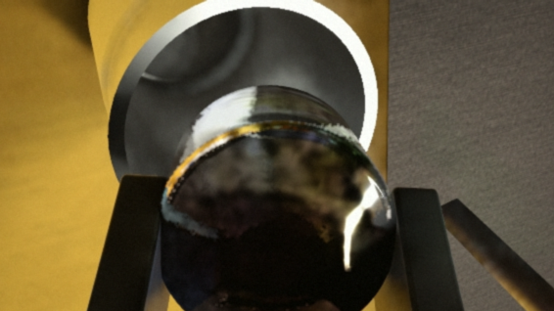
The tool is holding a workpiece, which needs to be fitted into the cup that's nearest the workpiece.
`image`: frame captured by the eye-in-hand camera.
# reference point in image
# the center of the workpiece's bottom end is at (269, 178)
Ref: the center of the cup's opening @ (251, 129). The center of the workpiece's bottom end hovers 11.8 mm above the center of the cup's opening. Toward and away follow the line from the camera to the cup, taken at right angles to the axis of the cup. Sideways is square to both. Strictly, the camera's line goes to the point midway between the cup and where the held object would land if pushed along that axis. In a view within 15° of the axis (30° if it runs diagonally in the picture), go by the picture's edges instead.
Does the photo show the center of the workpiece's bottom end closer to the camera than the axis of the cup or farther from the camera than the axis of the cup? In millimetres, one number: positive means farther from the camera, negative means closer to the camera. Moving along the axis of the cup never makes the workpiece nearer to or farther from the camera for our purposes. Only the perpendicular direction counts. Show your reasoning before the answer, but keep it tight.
Leading end at (269, 178), cup at (251, 129)
Gap along the axis ≈ 11.8 mm
Pushed straight in, it lands at (251, 150)
Its miss has a component of 17.7 px farther from the camera
Scale that way ≈ 4.01 px/mm
Offset = 17.7 / 4.01 = 4.4 mm
Final answer: 4.4
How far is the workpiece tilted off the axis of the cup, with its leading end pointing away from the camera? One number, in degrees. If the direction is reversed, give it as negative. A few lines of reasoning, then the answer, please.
Leading end at (269, 178)
30 mm back along its center line: (279, 247)
If it were straight, that would be at (329, 274)
The difference has a component of 41.7 px closer to the camera
At about 4.62 px/mm, that's 41.7 / 4.62 = 9.0 mm
Its back end leans asin(9.0 / 30) = 17° that way, so its leading end points farther from the camera
Final answer: 17
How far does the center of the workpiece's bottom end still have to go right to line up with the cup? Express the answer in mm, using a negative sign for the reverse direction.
2.5
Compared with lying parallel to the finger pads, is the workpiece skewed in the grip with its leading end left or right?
left
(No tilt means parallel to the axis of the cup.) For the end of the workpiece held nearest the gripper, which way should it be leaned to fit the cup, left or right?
right
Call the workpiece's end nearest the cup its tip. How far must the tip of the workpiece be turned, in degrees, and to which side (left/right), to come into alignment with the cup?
8 degrees, left
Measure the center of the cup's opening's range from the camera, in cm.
12.6 cm
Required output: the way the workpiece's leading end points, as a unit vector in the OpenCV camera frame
[-0.09, -0.35, 0.93]
